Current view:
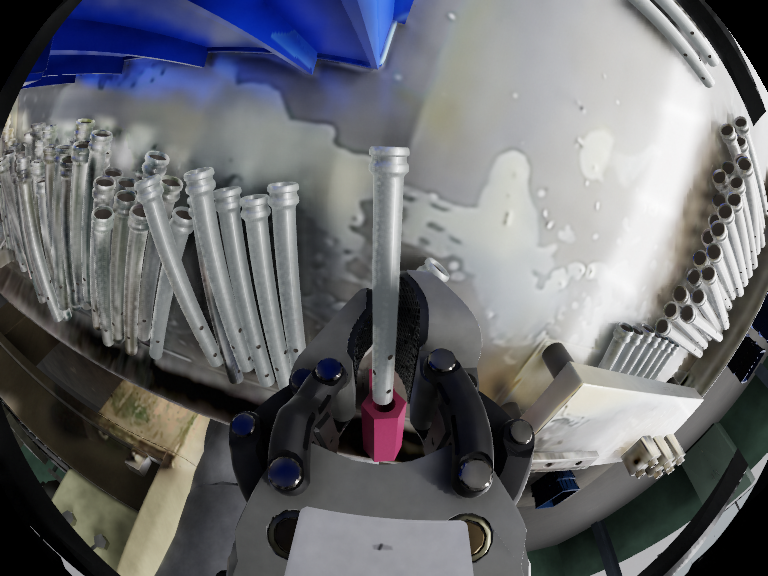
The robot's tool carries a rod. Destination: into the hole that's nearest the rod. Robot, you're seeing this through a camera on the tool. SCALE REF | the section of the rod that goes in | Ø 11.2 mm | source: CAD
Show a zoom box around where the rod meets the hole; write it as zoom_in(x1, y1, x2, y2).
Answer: zoom_in(330, 360, 430, 460)
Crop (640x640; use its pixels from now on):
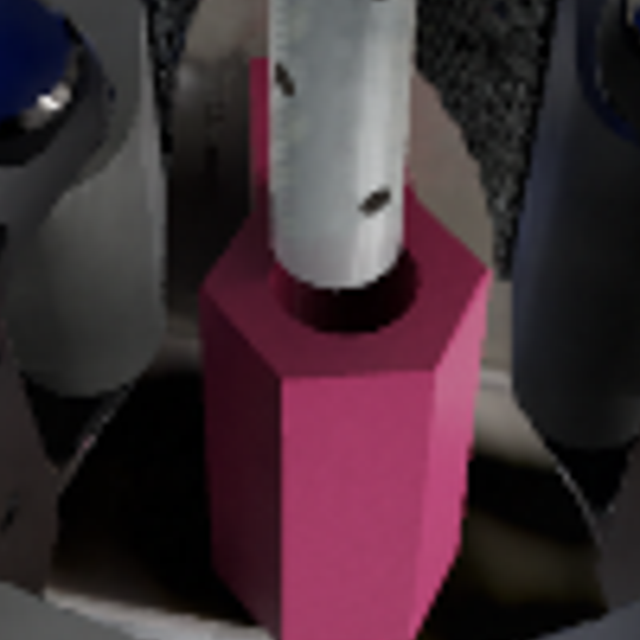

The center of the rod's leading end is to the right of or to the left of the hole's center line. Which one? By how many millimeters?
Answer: left, 0.9 mm

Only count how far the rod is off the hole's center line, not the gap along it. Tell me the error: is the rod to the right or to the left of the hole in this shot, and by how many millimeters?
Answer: To the left, 0.9 millimeters

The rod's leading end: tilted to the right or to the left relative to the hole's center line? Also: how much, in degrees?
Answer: 0 deg

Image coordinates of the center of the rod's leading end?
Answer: (336, 244)

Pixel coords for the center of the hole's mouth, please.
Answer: (345, 278)

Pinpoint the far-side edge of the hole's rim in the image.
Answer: (347, 223)

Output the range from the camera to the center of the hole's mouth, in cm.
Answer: 17.1 cm

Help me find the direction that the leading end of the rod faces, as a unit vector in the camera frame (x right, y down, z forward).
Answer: [-0.02, 0.88, 0.47]

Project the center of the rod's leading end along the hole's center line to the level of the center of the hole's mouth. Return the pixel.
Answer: (335, 260)

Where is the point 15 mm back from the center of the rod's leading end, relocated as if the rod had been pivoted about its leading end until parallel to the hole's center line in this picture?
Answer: (339, 127)

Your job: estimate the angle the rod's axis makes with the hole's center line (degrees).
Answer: 0 deg
